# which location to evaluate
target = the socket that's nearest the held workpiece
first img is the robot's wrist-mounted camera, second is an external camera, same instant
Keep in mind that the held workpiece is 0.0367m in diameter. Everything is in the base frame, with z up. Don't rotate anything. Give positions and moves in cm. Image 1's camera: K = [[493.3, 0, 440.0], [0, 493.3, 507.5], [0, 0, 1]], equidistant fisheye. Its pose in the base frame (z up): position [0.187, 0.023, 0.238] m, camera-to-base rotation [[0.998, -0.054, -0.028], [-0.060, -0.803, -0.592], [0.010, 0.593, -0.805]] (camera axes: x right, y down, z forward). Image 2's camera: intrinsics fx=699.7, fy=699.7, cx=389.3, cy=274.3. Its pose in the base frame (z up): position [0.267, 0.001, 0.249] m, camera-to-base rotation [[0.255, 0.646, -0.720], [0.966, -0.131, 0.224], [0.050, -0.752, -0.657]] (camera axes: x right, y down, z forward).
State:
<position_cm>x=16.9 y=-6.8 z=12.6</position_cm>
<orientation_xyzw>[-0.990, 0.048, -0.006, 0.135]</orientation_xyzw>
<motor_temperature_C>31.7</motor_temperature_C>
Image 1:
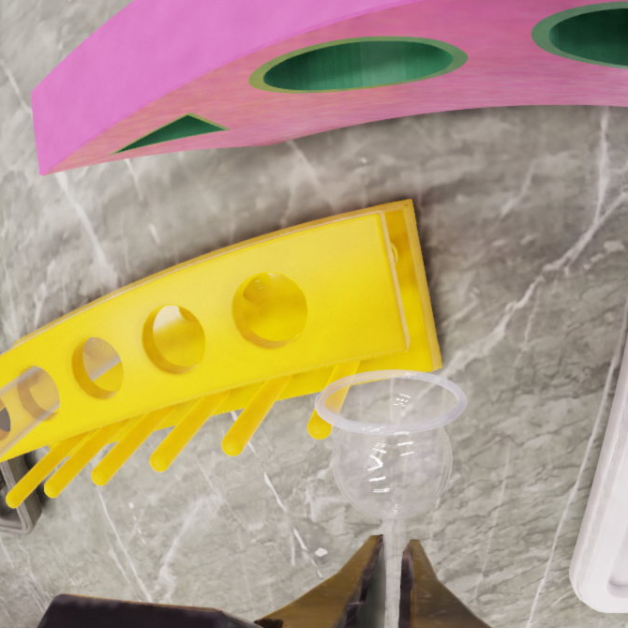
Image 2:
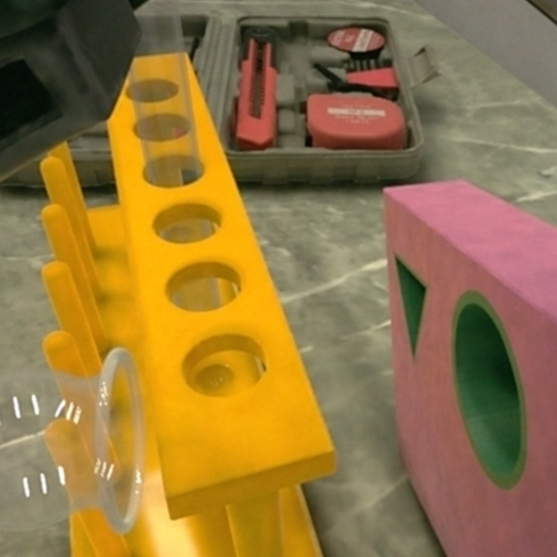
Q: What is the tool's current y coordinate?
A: -6.8
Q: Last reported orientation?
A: [-0.990, 0.048, -0.006, 0.135]
